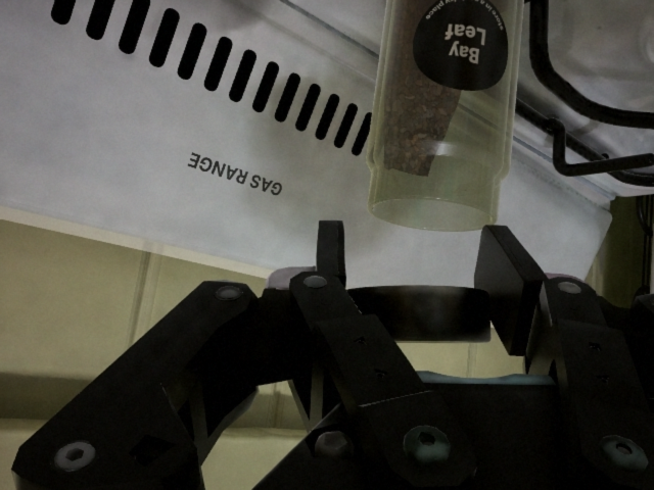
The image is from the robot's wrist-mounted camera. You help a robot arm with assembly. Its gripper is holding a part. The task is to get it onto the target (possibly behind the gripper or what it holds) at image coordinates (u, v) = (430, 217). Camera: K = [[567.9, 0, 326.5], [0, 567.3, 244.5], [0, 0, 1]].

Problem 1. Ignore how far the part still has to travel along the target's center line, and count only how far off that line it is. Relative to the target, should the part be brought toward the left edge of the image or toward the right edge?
It should be brought toward the right edge.
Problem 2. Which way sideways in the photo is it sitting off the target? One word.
left
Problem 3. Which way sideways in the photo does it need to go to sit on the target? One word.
right
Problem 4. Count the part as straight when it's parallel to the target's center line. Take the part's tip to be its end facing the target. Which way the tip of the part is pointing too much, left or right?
It points too much to the left.
